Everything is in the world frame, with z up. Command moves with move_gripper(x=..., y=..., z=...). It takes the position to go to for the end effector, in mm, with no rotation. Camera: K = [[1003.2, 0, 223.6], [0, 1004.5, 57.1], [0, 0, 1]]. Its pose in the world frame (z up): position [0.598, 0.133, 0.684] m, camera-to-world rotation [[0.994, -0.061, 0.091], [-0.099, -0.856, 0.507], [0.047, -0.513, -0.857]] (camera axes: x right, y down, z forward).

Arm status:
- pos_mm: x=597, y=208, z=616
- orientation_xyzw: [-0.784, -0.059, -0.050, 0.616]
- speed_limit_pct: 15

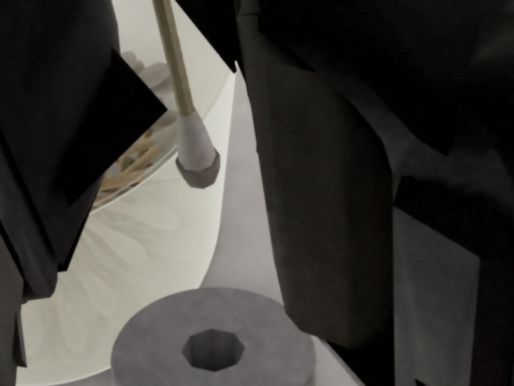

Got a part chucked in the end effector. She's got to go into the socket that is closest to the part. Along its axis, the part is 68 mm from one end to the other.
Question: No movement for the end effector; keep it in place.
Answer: move_gripper(x=597, y=208, z=616)
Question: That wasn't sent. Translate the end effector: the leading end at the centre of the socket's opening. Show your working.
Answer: Now at x=597, y=208, z=616
Move by x=0, y=-17, z=-17
x: 597 + 0 = 597
y: 208 - 17 = 191
z: 616 - 17 = 599
Answer: move_gripper(x=597, y=191, z=599)
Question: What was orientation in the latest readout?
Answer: [-0.784, -0.059, -0.050, 0.616]
